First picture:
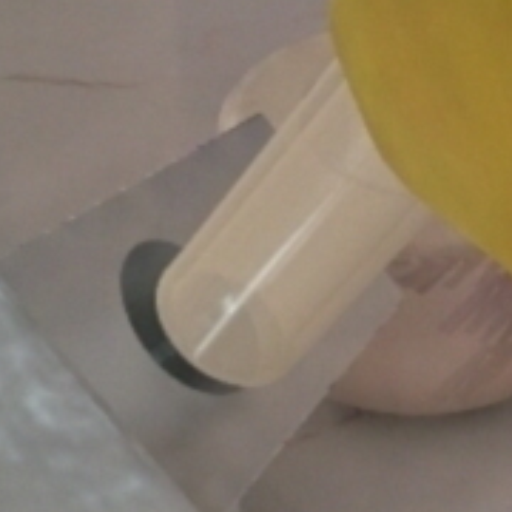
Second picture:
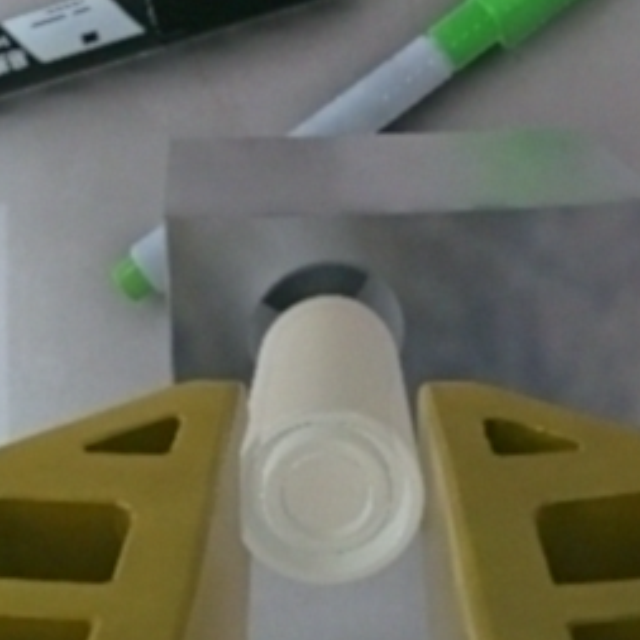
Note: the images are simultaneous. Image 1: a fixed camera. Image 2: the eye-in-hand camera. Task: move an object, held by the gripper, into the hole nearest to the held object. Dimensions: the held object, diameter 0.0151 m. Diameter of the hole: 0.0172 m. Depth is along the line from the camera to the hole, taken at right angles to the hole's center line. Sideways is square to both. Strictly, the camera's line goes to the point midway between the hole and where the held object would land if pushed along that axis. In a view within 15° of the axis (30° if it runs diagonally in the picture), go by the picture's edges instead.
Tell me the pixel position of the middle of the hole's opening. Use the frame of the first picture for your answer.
[192, 317]
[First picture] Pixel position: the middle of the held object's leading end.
[227, 322]
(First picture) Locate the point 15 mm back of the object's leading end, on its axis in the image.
[310, 225]
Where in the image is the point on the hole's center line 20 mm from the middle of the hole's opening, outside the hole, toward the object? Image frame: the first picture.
[341, 208]
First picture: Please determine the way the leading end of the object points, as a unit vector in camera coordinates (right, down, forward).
[-0.62, 0.60, 0.50]
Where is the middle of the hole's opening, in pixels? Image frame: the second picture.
[327, 333]
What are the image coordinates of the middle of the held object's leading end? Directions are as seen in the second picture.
[329, 363]
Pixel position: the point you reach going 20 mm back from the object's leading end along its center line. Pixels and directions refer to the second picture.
[327, 418]
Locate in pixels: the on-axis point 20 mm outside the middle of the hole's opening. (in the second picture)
[349, 418]
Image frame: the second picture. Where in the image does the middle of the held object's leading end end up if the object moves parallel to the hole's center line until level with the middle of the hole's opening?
[326, 353]
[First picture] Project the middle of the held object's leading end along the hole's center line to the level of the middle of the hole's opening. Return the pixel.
[207, 336]
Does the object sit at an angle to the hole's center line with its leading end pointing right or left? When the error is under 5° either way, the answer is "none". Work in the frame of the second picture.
none
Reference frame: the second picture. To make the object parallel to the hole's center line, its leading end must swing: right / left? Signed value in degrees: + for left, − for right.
4
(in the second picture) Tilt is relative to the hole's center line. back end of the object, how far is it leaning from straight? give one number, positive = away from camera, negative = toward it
-12°
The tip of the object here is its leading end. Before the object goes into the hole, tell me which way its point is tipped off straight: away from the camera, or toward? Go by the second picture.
Away
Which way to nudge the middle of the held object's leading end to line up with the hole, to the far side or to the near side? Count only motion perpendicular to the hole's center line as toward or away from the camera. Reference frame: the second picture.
Near side
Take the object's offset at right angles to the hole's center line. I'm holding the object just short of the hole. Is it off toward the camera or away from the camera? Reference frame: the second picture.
It's off away from the camera.
